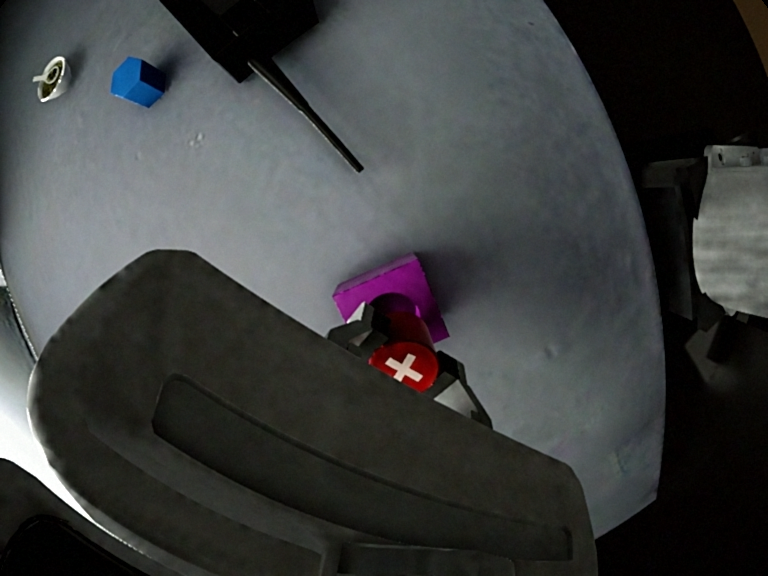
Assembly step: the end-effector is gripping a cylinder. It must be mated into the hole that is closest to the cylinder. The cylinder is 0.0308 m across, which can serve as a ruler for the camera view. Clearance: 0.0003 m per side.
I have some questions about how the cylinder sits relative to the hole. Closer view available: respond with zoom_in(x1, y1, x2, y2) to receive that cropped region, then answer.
zoom_in(330, 260, 480, 410)
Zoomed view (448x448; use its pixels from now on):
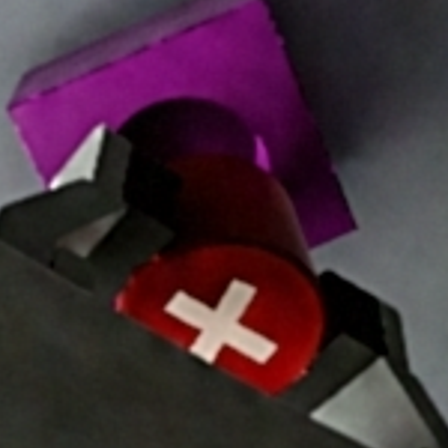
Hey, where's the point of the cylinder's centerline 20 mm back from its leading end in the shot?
[217, 293]
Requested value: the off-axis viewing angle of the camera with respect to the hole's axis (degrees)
18
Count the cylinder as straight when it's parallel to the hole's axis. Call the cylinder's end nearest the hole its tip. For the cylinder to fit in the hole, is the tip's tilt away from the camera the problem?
No
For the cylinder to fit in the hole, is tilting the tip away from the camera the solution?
Yes
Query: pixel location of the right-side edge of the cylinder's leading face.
[295, 215]
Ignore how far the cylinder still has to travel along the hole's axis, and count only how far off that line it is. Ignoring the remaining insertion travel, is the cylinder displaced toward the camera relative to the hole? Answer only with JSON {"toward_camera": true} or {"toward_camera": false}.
{"toward_camera": false}
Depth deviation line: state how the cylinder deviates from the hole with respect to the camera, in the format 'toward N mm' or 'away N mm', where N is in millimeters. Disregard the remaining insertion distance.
away 5.9 mm
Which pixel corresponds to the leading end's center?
[208, 232]
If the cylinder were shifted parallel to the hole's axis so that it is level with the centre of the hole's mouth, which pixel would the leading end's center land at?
[202, 207]
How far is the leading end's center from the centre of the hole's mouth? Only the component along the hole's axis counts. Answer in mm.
13.1 mm
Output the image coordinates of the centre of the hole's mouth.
[185, 180]
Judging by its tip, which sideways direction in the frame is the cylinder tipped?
Right
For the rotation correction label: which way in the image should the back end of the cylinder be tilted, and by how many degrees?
Right, 2°
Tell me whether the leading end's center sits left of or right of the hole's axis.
Right
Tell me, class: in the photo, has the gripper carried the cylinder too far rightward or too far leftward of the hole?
It has carried it too far rightward.
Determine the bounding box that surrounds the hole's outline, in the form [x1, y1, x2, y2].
[99, 96, 269, 258]
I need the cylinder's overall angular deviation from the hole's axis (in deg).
7
